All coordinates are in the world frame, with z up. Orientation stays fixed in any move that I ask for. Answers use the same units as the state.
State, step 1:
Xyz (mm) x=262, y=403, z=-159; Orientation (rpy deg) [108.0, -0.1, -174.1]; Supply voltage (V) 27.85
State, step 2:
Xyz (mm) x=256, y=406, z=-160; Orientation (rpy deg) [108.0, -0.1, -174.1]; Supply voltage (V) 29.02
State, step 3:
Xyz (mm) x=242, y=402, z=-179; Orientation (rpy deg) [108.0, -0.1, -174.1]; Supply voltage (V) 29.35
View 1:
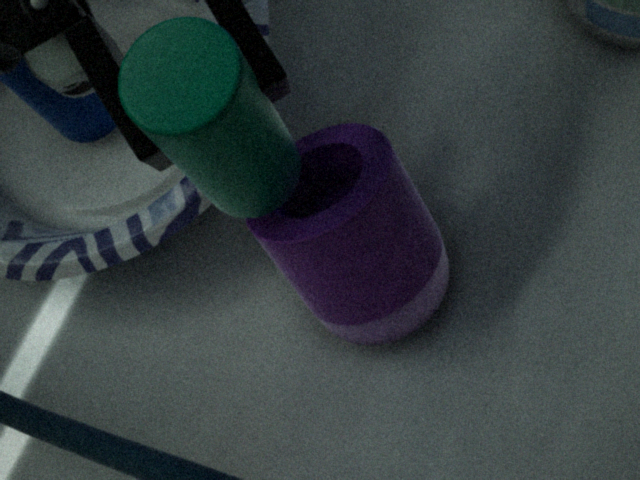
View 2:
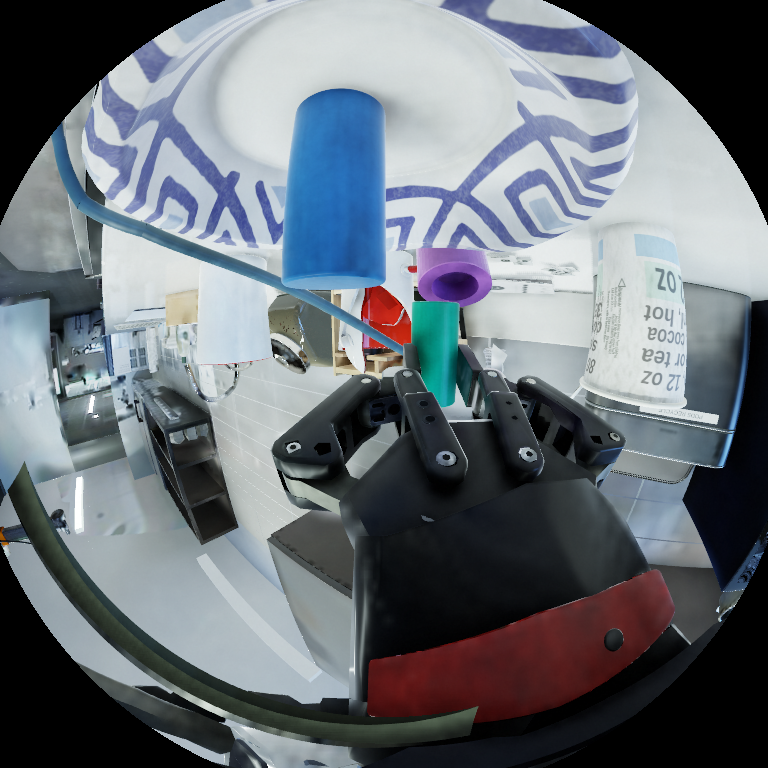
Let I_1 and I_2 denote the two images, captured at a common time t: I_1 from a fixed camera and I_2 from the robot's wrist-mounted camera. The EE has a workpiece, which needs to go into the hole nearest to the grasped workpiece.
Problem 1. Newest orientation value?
[108.0, -0.1, -174.1]
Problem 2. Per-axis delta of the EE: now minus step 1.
x=-20, y=-1, z=-20
